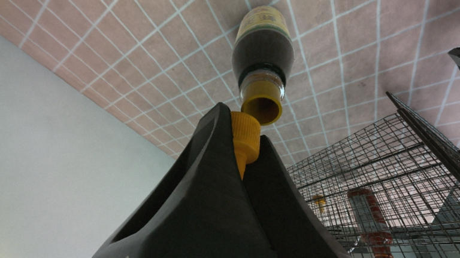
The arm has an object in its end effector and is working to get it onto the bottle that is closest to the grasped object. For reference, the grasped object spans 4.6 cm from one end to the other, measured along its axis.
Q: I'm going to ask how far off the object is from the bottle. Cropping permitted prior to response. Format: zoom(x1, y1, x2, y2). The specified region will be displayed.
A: zoom(170, 40, 300, 170)
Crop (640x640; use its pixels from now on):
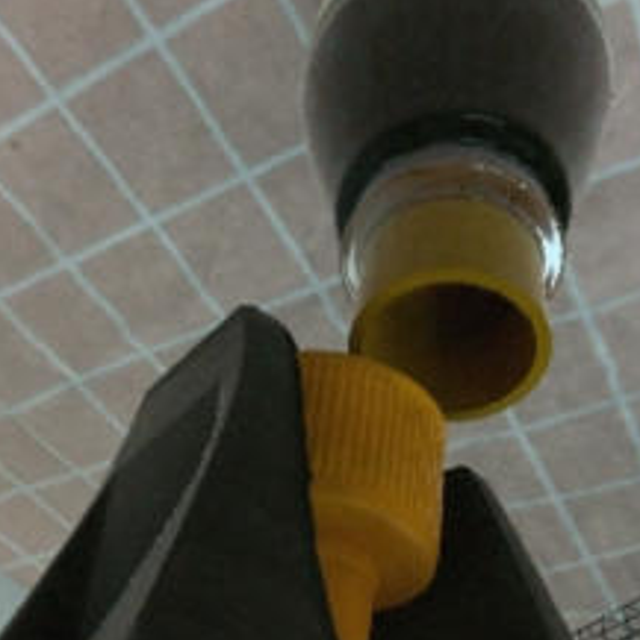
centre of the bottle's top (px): (447,352)
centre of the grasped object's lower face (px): (326,430)
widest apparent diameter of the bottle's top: 204 px
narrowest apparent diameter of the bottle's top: 152 px
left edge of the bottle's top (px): (346,345)
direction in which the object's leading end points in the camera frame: [0.13, -0.79, 0.60]
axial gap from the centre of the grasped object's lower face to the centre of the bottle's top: 6 mm
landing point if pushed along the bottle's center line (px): (331,396)
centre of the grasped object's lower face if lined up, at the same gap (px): (447,387)
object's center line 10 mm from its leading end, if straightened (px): (317,488)
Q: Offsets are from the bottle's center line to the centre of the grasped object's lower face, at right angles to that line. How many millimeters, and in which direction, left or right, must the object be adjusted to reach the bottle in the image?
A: 15 mm, right
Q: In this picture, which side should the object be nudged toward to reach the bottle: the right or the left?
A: It should be nudged toward the right.
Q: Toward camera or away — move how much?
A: 9 mm toward the camera.
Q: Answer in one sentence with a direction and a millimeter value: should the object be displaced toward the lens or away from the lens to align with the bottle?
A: It should be displaced 9 mm toward the lens.
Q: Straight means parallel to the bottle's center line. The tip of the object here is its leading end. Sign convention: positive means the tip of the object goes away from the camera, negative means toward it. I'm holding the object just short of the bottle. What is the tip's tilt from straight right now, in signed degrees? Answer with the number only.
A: -6
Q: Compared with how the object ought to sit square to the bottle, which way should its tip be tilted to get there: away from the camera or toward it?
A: Away from the camera
